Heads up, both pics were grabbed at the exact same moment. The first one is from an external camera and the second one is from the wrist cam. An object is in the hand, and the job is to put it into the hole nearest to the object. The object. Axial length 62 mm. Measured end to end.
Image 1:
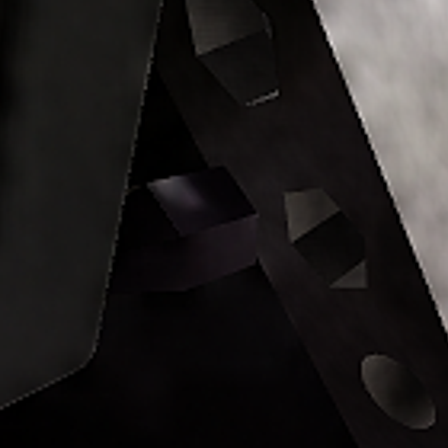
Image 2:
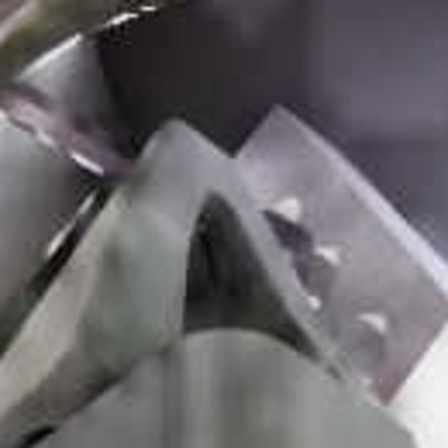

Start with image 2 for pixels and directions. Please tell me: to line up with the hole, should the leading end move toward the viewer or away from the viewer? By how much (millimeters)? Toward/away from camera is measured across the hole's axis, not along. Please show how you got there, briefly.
Image 2: leading end at (291, 263), hole at (312, 280)
Image 1: leading end at (224, 218), hole at (325, 240)
Let g be the gap along the axis, d the offset away from image 2's camera, and s the offset downward in image 2
s ≈ -0.2 mm
In image 2 it looks 4.3 mm out along the axis: 0.87 g + 0.49 d = 4.3
In image 1 it looks -7.9 mm across the axis (down is positive): 0.99 d + 0.12 s = -7.9
Solving: g = 9.4 mm, d = -8.0 mm
Answer: away, 8.0 mm
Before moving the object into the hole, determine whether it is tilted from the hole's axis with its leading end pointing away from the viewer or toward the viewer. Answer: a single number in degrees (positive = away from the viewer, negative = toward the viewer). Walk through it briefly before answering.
If it were straight, the object would be seen about 62° from end-on
It's seen about 51° from end-on
Its rear end leans 62 - 51 = 11° toward the viewer, so its leading end points away from the viewer
Answer: 11
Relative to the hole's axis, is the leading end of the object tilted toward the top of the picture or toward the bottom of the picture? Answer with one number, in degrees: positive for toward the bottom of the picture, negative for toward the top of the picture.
-6
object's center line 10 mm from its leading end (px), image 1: (138, 243)
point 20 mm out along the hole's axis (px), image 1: (191, 334)
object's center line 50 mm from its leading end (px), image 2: (59, 126)
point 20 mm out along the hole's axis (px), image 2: (229, 216)
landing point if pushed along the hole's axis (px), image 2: (332, 294)
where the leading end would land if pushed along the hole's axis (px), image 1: (287, 180)
